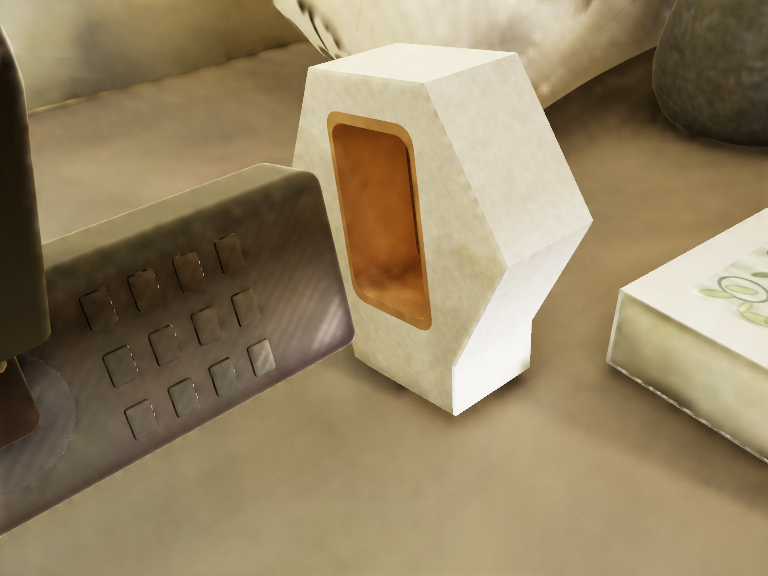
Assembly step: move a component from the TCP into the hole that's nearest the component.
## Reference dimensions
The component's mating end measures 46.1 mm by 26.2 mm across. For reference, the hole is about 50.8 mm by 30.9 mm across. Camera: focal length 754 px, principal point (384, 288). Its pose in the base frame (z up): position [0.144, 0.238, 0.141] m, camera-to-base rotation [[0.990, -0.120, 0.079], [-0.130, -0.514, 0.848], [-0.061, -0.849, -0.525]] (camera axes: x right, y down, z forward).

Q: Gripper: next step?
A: Twist the component 5° clockwise, as seen from its rear end. Then push it straight in.

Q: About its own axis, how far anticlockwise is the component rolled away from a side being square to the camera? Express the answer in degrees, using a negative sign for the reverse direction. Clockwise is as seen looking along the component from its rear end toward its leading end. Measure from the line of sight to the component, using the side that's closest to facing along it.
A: -23

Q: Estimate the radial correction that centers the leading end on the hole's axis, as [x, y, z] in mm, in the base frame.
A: [0.6, -0.9, 0.5]

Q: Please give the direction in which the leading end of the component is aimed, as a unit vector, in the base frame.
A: [0.85, 0.53, 0.03]

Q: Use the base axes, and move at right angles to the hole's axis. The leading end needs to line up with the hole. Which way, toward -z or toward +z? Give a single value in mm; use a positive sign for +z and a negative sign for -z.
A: +0.5

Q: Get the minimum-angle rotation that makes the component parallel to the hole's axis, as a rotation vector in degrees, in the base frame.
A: [-1, 1, 1]

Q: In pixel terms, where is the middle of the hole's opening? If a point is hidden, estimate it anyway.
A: (379, 222)

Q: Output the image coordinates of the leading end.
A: (315, 250)

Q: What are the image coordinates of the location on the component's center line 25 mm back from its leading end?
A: (228, 289)

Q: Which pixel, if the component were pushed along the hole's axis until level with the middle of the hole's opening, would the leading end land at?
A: (376, 223)

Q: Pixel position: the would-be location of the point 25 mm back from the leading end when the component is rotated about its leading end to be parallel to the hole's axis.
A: (228, 288)

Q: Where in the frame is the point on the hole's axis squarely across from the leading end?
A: (317, 249)
